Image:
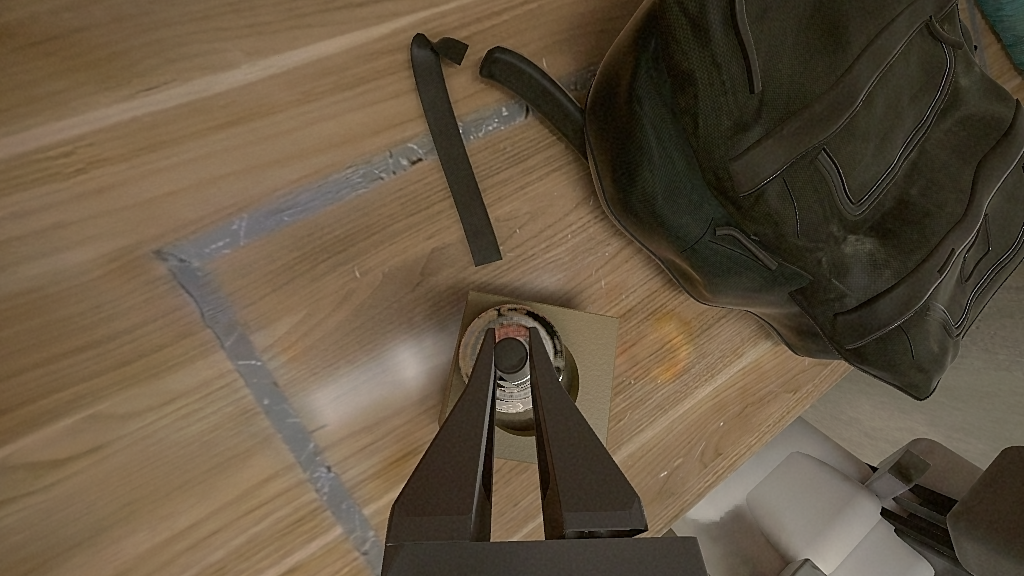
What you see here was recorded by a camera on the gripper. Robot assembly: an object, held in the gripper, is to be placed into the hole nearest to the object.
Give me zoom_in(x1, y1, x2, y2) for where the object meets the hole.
zoom_in(430, 240, 670, 480)
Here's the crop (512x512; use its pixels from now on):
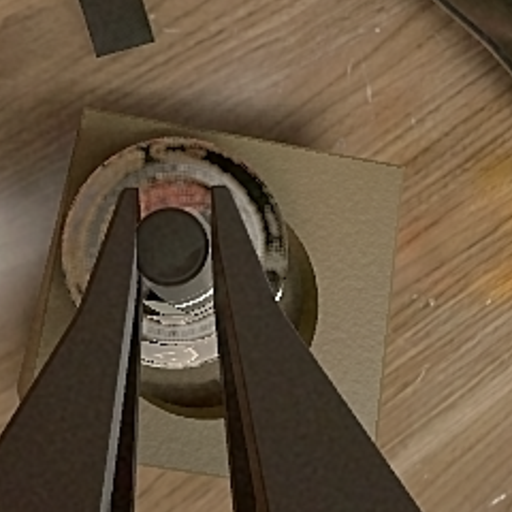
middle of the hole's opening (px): [208, 299]
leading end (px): [175, 249]
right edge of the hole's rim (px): [318, 299]
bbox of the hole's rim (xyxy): [95, 187, 318, 419]
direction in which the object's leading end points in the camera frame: [0.01, 0.19, 0.98]
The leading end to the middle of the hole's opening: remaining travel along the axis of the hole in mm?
Unclear from nearly end-on: about 0 to 25 mm. A side view would settle it.
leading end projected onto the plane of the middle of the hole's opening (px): [172, 249]
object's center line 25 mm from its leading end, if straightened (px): [183, 248]
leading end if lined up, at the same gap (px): [212, 301]
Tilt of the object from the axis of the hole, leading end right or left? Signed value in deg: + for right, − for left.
7
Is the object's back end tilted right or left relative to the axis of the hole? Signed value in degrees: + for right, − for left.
-7
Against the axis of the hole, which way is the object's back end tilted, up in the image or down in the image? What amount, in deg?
1° down
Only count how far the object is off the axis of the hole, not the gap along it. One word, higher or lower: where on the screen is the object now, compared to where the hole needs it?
higher
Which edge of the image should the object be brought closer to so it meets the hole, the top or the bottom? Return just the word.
bottom
